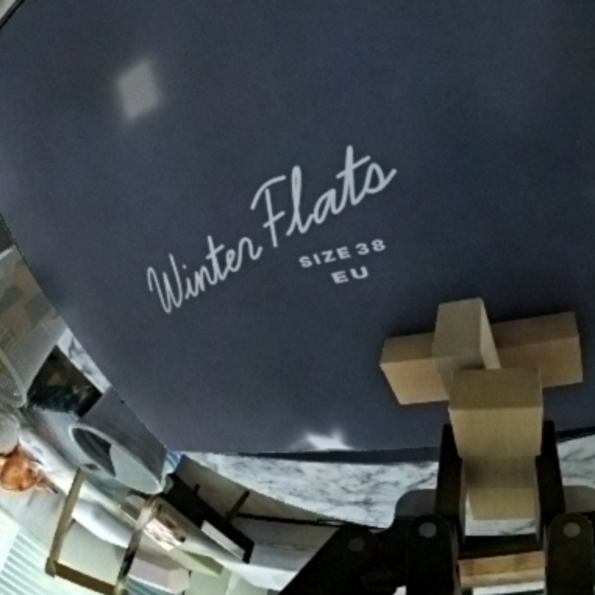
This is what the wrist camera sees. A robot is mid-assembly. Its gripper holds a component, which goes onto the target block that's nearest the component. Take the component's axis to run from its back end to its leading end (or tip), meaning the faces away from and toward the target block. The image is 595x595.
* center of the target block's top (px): (483, 430)
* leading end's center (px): (500, 439)
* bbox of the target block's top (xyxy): [435, 353, 518, 481]
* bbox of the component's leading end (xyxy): [451, 366, 539, 489]
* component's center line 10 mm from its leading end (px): (500, 464)
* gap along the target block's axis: 1 mm
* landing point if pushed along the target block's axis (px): (500, 437)
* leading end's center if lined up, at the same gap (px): (483, 432)
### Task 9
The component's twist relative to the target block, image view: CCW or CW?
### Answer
CW
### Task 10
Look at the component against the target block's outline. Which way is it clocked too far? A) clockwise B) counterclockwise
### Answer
A
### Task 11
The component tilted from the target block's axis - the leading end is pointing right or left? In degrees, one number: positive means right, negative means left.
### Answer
0
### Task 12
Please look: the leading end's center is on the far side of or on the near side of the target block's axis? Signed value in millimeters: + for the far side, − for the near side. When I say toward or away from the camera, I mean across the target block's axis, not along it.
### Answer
4
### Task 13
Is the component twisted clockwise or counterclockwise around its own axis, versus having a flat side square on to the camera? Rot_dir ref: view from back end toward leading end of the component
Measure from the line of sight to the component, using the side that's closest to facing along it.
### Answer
counterclockwise
